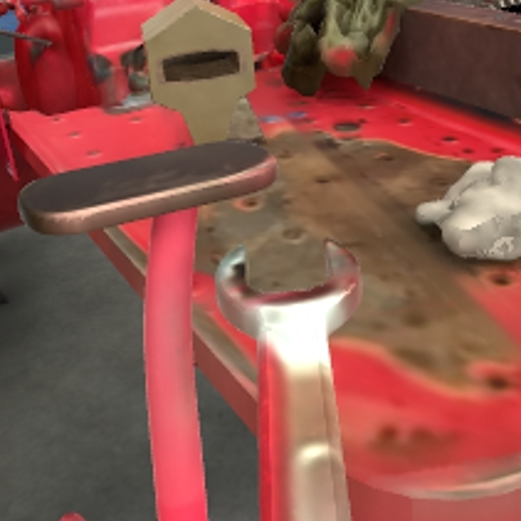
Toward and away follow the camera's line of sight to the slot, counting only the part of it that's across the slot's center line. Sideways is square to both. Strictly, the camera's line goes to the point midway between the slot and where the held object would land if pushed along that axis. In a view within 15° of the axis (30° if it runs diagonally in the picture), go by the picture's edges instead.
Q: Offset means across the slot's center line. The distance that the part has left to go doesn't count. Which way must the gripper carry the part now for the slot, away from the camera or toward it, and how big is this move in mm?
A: Away from the camera, 4.7 mm.
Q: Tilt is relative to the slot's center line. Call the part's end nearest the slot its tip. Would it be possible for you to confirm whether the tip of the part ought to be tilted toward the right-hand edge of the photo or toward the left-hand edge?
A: It ought to be tilted toward the left-hand edge.
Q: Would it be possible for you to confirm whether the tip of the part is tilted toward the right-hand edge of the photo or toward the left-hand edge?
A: It is tilted toward the right-hand edge.
